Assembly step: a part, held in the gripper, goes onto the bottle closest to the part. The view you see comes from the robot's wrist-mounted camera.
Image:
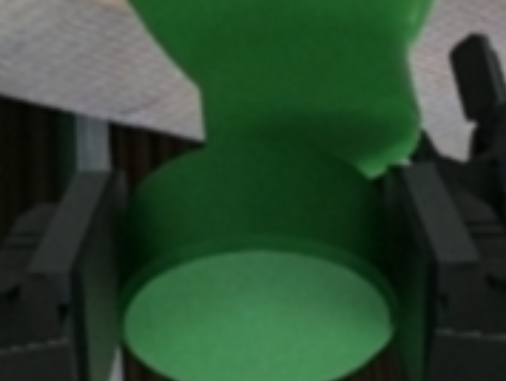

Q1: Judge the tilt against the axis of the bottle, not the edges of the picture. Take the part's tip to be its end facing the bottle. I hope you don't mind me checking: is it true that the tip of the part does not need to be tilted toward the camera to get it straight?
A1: No
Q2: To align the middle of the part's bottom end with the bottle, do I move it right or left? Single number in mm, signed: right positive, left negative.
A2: 11
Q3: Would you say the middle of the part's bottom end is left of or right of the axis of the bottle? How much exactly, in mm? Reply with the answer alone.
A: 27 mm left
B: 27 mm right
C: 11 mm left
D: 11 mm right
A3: C
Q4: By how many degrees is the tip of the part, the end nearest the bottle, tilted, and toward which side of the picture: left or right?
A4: 5° to the right
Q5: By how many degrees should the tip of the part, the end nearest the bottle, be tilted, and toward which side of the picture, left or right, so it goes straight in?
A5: 5° to the left
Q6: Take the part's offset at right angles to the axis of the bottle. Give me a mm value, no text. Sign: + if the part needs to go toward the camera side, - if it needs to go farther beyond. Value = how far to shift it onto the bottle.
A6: 2
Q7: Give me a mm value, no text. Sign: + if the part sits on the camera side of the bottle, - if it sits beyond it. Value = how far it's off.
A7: -2
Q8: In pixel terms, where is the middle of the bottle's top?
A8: x=316, y=153
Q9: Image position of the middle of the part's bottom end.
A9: x=256, y=227
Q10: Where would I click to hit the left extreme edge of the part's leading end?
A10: x=126, y=237
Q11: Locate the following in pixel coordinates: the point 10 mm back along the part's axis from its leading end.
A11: x=257, y=283
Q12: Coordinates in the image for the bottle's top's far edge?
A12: x=318, y=192
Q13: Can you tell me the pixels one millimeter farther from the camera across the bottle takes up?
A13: 2.6
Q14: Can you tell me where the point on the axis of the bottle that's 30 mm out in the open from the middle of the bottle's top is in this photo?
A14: x=346, y=346
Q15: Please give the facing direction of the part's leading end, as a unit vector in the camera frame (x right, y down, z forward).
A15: [-0.03, -0.70, 0.72]
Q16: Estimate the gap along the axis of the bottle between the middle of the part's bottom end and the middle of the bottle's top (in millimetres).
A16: 10
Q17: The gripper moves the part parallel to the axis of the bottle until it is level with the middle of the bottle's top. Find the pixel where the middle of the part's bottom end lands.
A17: x=249, y=167
